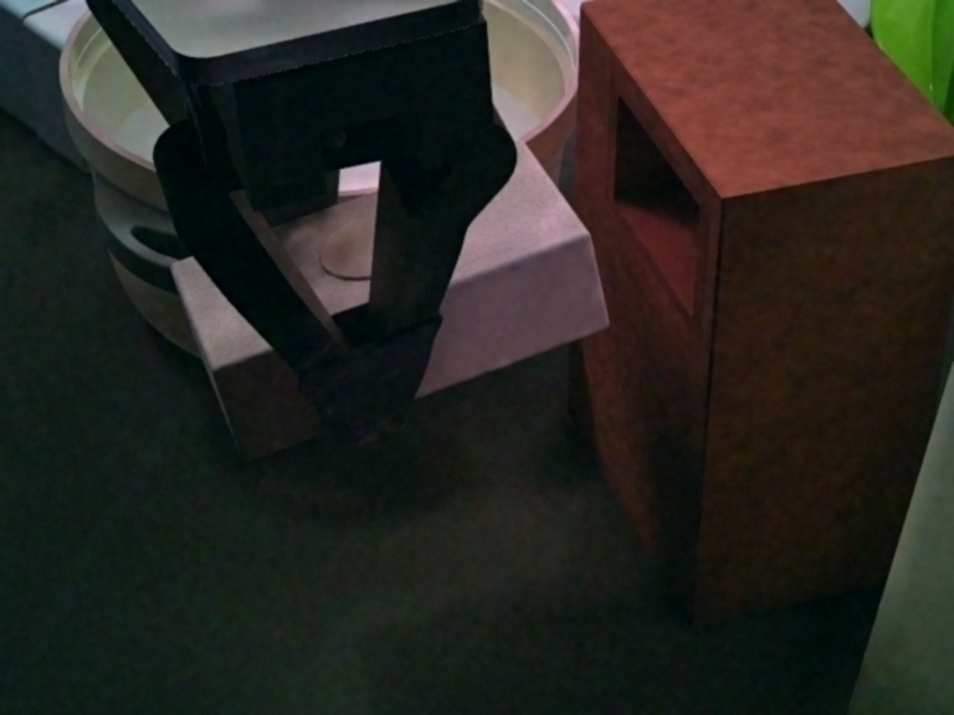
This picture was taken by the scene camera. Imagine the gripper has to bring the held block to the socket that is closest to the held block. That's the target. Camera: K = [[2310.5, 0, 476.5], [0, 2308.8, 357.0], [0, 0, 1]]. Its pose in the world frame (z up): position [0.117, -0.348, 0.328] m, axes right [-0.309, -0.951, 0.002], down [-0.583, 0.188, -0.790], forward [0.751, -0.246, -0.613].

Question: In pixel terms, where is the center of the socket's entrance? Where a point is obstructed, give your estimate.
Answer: (654, 203)

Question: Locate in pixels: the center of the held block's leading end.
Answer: (566, 231)

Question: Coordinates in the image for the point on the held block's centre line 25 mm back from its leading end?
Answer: (442, 276)

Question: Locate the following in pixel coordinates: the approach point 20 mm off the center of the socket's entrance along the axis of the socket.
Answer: (554, 222)

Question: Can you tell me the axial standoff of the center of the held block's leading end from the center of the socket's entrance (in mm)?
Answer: 17

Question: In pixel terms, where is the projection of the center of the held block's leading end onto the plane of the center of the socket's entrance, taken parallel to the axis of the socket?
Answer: (651, 215)

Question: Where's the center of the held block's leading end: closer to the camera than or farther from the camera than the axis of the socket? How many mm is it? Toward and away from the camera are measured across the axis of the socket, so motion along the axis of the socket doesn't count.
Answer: 3 mm farther

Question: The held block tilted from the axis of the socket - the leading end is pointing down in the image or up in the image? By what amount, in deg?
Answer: 9° up

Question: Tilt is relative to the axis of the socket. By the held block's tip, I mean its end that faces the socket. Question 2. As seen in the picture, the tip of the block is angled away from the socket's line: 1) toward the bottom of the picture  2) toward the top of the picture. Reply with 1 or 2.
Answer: 2

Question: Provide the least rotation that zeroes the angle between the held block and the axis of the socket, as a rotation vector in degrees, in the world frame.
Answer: [11, 0, -1]

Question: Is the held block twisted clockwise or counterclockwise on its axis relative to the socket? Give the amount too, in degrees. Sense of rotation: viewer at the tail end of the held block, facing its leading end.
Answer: 4° counterclockwise

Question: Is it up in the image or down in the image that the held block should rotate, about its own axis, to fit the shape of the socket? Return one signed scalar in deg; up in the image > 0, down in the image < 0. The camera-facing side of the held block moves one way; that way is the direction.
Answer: -4

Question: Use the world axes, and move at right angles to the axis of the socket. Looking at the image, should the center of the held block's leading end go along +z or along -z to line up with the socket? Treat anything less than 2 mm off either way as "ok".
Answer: +z

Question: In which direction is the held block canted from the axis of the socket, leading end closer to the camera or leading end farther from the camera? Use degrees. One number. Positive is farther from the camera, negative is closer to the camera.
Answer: -6

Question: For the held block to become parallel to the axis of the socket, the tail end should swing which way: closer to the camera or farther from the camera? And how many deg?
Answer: 6° closer

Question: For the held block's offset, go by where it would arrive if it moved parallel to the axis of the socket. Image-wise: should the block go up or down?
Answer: Up

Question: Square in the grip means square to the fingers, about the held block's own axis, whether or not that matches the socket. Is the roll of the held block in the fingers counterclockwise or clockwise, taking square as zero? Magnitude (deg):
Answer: 7° counterclockwise

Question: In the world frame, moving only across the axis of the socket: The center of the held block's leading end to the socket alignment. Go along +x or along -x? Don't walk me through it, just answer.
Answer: -x
